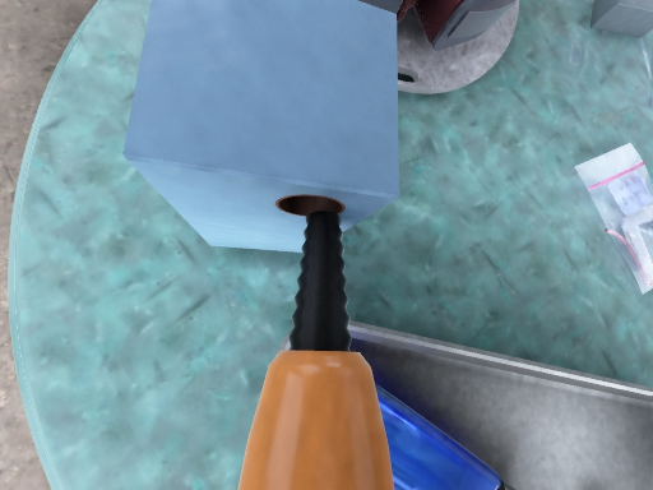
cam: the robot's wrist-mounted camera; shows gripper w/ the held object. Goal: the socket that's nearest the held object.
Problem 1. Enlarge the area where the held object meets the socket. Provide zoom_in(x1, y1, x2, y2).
zoom_in(120, 100, 460, 440)
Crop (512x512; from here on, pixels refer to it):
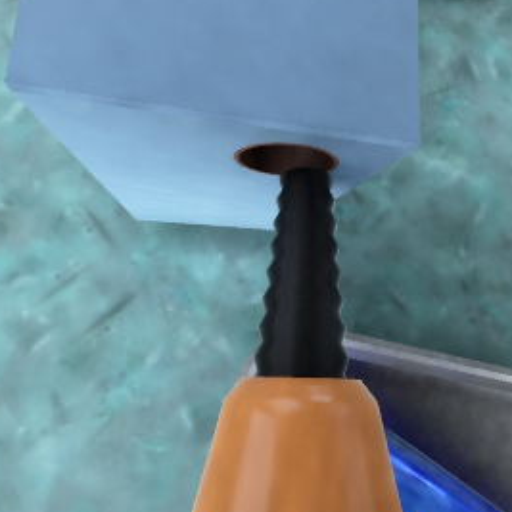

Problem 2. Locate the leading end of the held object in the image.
[306, 177]

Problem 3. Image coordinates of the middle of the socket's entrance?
[286, 161]

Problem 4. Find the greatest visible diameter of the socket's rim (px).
97 px

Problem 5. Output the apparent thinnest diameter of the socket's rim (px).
30 px

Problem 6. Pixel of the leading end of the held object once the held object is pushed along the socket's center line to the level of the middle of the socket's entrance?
[306, 169]

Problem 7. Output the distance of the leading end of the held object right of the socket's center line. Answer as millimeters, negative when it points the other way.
2.5

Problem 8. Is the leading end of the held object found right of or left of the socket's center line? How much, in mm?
right, 2.5 mm

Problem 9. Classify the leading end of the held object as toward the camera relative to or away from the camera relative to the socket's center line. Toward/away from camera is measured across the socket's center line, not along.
away

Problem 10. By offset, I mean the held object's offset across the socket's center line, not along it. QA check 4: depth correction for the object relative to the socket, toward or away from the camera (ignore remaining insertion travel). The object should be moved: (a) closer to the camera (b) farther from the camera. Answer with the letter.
a

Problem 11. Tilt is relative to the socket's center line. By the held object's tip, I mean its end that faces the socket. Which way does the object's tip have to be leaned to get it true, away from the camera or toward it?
Toward

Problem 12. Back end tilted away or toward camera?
toward
